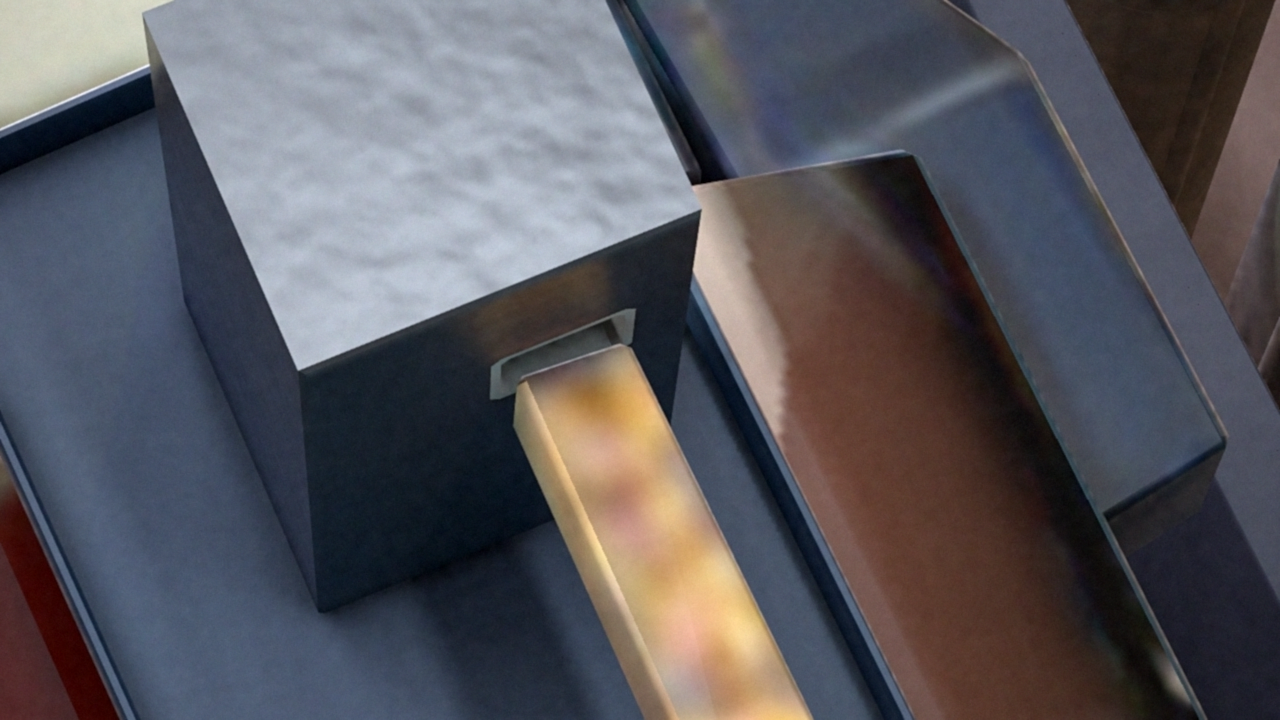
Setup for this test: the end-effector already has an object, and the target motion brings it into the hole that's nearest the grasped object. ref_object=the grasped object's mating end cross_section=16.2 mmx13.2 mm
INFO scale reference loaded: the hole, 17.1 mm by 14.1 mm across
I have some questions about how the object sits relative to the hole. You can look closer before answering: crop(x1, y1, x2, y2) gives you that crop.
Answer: crop(360, 110, 970, 720)
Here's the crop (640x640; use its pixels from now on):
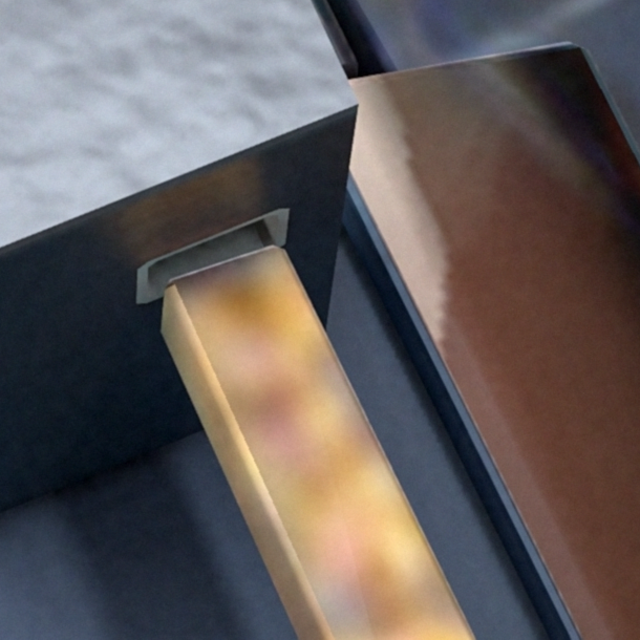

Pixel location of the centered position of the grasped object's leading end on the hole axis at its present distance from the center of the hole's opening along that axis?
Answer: [223, 281]

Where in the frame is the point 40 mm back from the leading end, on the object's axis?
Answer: [348, 565]

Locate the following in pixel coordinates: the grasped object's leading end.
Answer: [218, 282]

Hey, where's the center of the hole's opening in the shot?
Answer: [212, 256]

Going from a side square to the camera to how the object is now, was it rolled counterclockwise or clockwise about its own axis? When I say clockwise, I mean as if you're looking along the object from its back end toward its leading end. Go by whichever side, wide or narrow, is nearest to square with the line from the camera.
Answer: clockwise

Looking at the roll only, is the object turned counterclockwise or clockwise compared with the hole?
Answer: clockwise

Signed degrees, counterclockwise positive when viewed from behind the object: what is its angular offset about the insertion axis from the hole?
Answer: -5

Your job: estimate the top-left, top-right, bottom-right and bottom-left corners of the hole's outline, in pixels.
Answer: [147, 264], [279, 211], [275, 248], [146, 300]

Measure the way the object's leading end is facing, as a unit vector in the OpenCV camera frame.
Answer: [-0.39, -0.83, 0.40]

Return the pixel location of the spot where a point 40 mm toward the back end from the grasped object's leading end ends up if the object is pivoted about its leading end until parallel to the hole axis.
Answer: [352, 578]

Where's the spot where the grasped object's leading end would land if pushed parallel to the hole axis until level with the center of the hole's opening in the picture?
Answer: [207, 257]

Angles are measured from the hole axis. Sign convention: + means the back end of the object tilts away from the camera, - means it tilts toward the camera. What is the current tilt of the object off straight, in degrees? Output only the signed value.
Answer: -8
